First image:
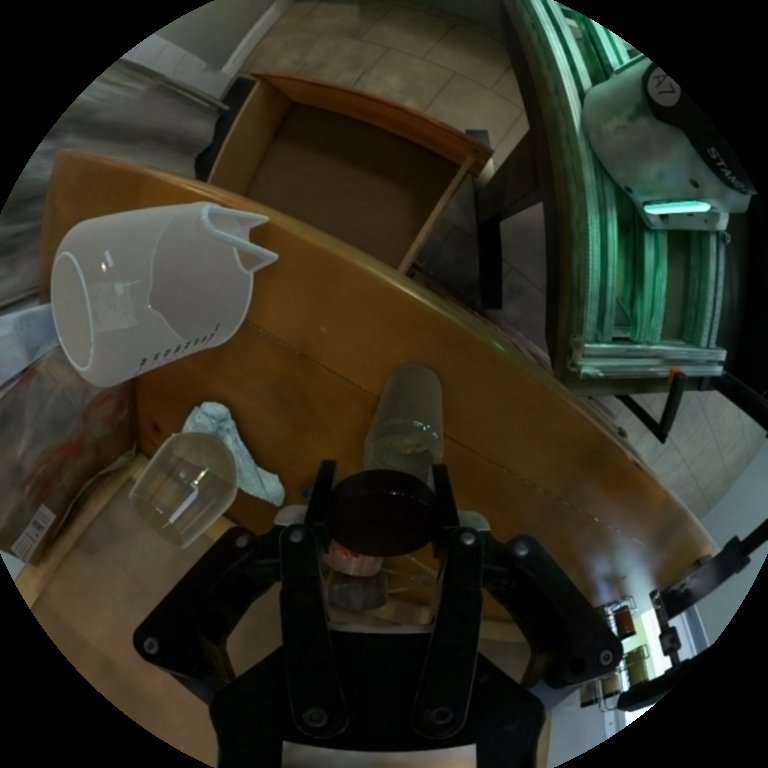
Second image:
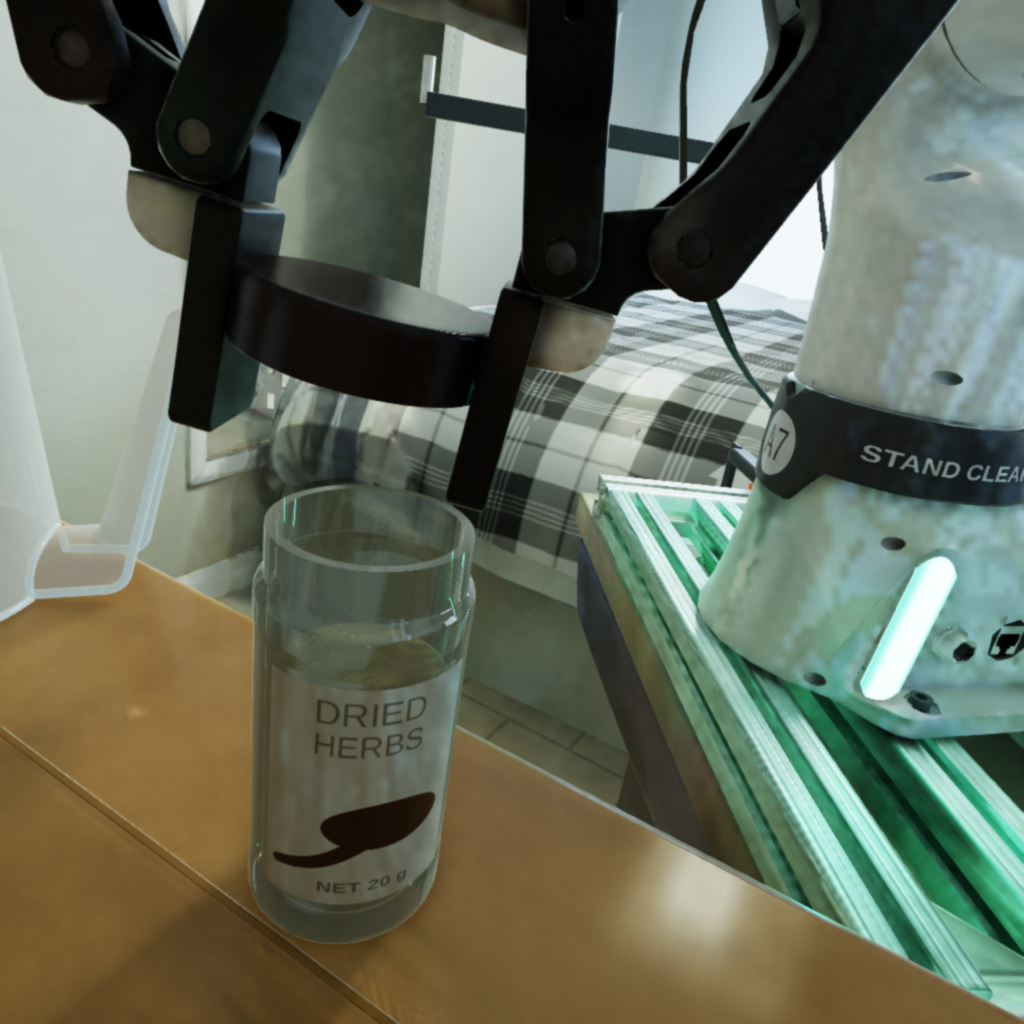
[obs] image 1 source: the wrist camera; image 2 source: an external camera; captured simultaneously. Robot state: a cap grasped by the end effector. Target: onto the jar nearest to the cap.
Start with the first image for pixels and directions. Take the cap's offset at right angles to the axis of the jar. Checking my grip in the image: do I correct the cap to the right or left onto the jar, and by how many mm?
Right, 5.0 mm
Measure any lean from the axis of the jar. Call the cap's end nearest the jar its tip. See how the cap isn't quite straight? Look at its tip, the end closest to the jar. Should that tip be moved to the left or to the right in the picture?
Right
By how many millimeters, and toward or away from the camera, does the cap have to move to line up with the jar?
1.6 mm away from the camera.
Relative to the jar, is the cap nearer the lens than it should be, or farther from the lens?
Nearer
